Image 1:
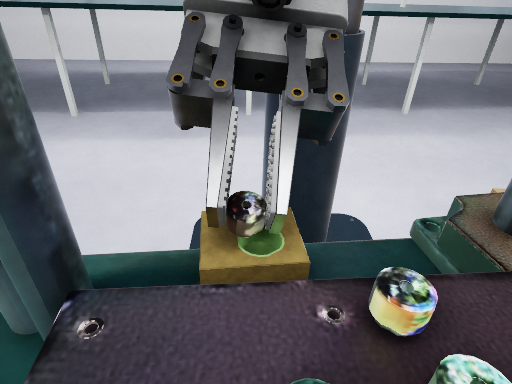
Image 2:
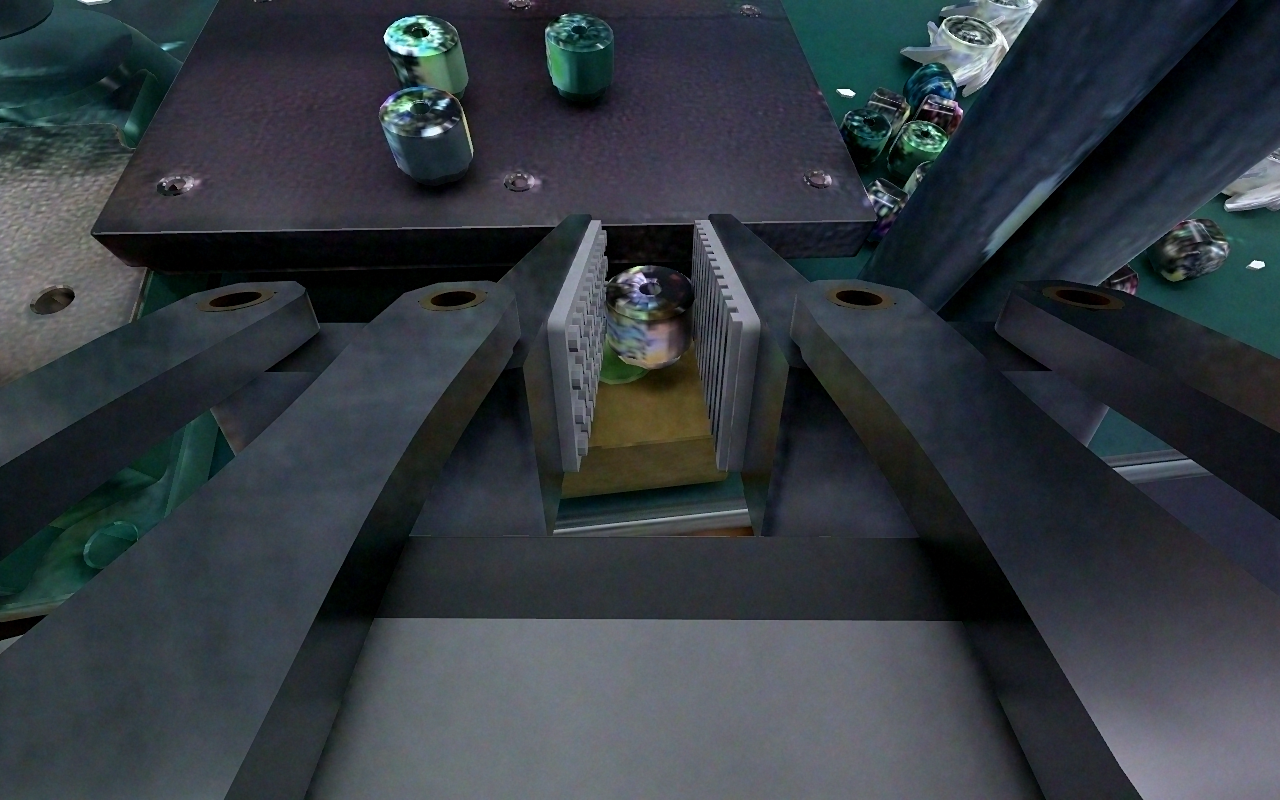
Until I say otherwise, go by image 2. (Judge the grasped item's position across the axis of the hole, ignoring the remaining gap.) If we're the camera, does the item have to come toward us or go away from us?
away from us

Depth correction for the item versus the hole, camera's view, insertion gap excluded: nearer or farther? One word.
farther

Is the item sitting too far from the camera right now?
No

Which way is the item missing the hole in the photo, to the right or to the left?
It's missing it to the right.

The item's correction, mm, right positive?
-8.6 mm

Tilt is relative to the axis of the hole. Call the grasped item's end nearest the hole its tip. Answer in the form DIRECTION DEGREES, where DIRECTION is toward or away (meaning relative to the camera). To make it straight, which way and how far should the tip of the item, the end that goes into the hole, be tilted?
away 15.3

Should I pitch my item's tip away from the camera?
Yes.

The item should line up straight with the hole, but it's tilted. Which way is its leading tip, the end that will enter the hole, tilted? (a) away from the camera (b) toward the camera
b

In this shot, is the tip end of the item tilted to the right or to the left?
It's tilted to the right.

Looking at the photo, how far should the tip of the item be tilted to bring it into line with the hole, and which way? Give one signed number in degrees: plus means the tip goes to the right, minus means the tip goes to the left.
-5.6°
